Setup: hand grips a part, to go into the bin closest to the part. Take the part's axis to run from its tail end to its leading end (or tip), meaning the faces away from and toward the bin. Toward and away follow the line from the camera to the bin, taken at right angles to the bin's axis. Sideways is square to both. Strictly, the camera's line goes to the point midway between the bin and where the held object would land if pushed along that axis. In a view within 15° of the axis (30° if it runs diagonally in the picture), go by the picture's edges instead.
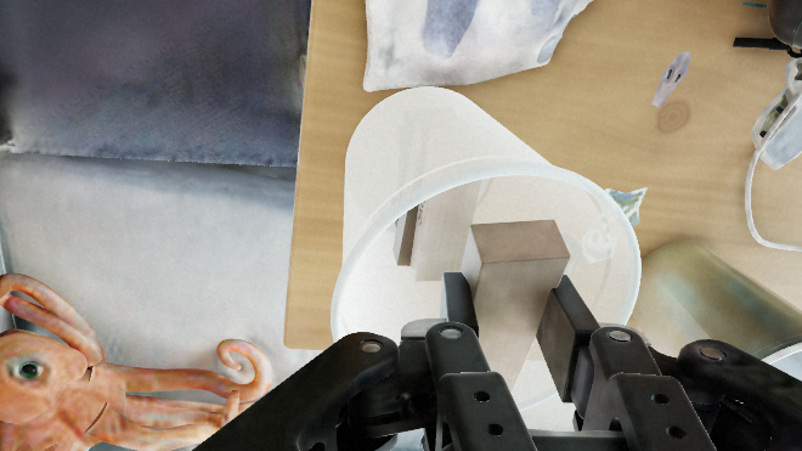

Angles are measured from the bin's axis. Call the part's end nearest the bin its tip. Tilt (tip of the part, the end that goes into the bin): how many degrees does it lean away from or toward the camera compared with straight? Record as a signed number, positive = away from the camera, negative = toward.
-13°
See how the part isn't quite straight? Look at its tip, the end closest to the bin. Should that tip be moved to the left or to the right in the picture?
Left
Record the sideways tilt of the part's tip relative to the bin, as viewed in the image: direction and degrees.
Right, 6°
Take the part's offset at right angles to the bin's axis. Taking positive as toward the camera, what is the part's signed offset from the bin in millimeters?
+17 mm
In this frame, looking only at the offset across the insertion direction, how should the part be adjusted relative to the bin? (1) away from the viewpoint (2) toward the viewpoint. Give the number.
1
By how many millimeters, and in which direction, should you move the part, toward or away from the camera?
17 mm away from the camera
